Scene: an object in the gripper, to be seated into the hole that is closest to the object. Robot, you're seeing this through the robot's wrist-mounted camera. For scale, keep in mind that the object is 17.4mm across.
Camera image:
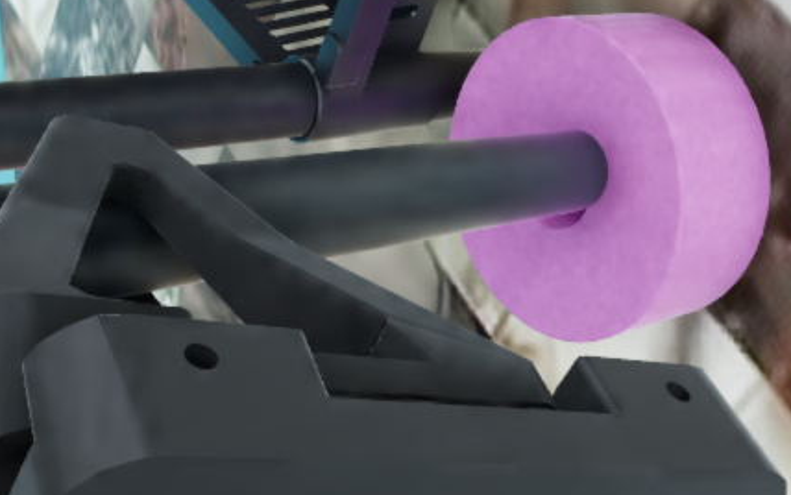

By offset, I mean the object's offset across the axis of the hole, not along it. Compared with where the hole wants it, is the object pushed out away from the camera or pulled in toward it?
Pulled in

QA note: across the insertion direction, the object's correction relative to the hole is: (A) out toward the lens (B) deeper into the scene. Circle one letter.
B

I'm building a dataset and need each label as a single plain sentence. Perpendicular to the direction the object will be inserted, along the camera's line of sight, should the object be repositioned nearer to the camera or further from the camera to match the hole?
It should be repositioned further from the camera.

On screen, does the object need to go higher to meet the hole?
No

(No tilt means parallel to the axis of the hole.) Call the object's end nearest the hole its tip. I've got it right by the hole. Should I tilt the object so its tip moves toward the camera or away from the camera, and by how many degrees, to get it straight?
Tip toward the camera, 9°
